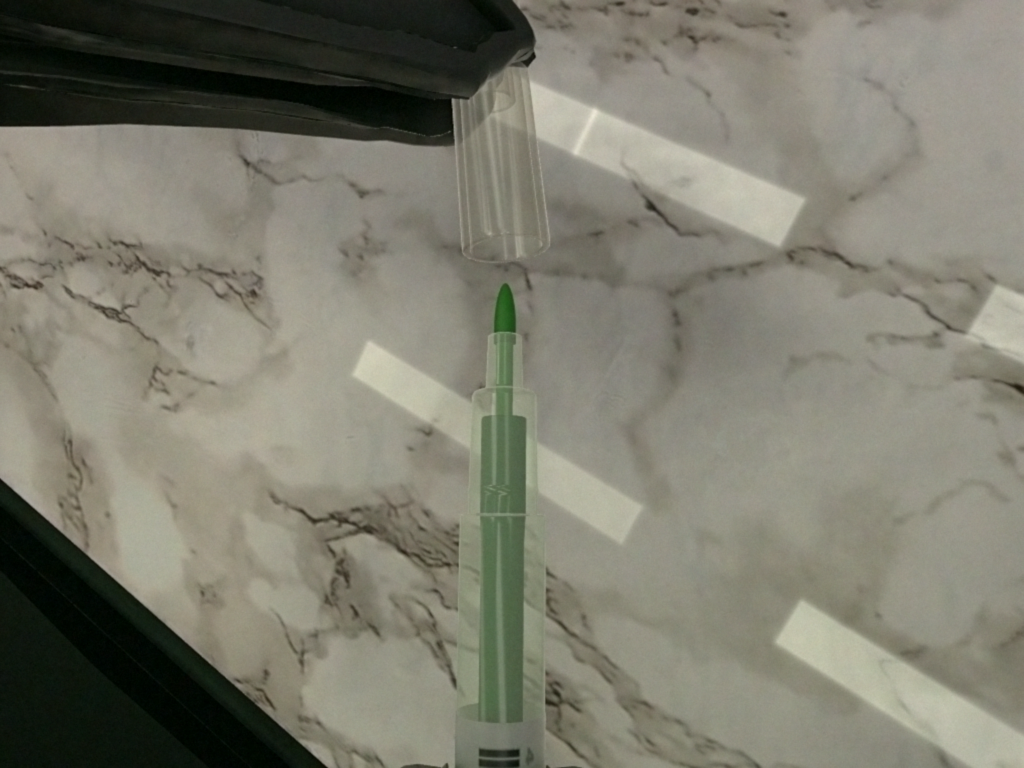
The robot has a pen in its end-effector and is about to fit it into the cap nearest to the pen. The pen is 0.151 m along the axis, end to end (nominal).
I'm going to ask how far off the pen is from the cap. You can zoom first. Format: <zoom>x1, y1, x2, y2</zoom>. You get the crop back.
<zoom>350, 170, 650, 470</zoom>
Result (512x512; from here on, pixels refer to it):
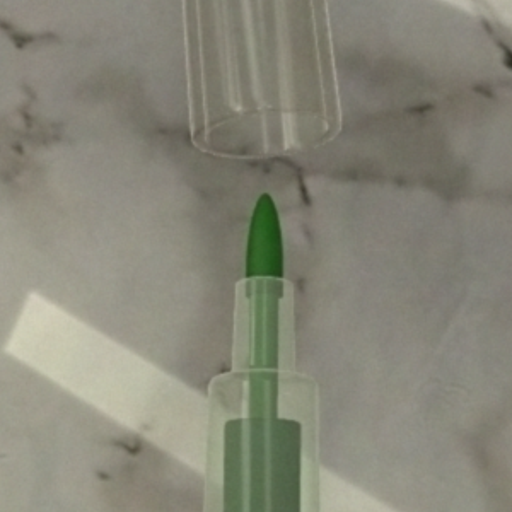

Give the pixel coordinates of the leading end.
[265, 192]

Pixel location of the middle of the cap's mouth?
[266, 134]

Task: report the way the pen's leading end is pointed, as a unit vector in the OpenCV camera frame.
[0.01, -0.99, 0.15]

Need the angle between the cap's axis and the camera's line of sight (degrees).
72 degrees

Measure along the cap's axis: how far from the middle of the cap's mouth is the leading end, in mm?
4 mm

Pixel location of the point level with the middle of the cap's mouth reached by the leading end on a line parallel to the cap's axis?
[259, 134]

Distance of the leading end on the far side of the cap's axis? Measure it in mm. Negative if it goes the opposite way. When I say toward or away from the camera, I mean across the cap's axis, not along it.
0

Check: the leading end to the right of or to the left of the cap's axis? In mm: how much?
0 mm

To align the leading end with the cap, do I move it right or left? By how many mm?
0 mm

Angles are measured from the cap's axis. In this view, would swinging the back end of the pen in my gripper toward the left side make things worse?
Yes

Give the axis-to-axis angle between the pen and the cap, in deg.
6 degrees
